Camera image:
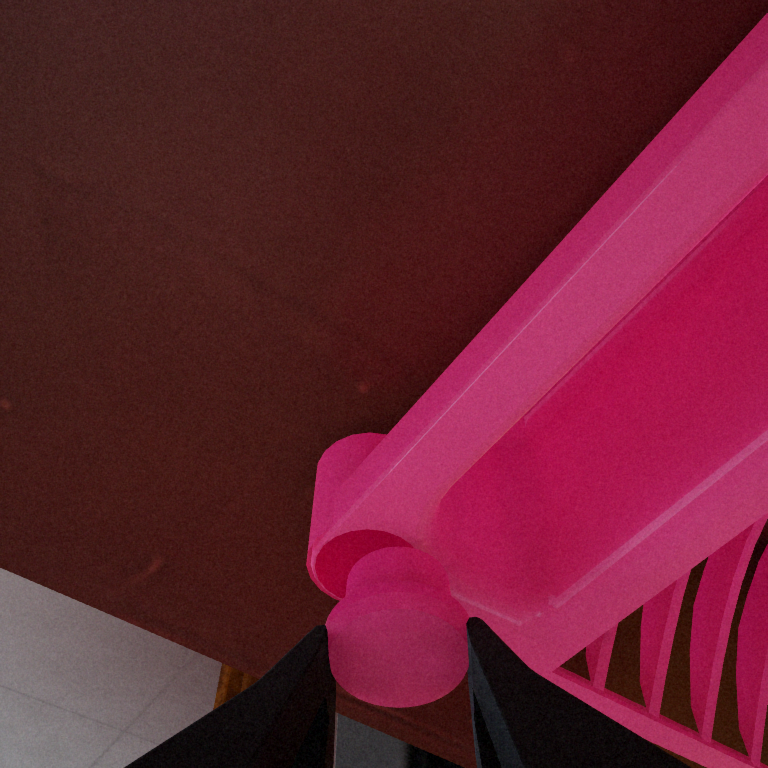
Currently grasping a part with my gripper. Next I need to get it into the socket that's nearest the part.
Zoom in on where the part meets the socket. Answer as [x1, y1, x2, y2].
[200, 430, 510, 740]
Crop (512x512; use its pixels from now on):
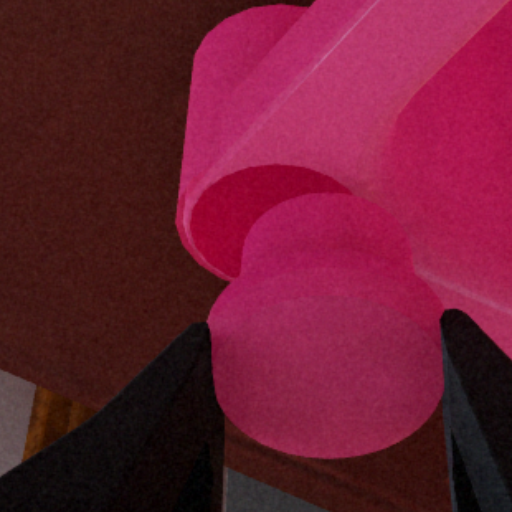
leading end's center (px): [327, 258]
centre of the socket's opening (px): [278, 227]
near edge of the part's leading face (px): [328, 192]
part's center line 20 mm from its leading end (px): [328, 380]
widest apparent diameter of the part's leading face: 170 px
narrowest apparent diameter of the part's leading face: 126 px
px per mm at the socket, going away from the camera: 5.1
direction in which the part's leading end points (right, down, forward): [0.01, -0.49, 0.87]
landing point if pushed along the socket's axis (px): [326, 216]
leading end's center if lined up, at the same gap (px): [277, 269]
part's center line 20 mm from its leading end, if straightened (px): [329, 390]
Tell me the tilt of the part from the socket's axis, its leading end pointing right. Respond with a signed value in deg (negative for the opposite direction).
0.3
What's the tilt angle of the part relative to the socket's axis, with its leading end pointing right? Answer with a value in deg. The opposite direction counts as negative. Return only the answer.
0.3
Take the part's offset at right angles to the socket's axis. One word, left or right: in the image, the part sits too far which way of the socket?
right
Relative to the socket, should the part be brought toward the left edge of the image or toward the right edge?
It should be brought toward the left edge.
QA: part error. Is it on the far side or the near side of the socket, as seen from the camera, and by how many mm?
Near side, 2.3 mm
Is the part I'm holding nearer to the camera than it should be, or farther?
It's nearer than it should be.
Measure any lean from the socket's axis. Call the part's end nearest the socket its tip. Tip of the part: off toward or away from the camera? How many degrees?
Away, 5.3°
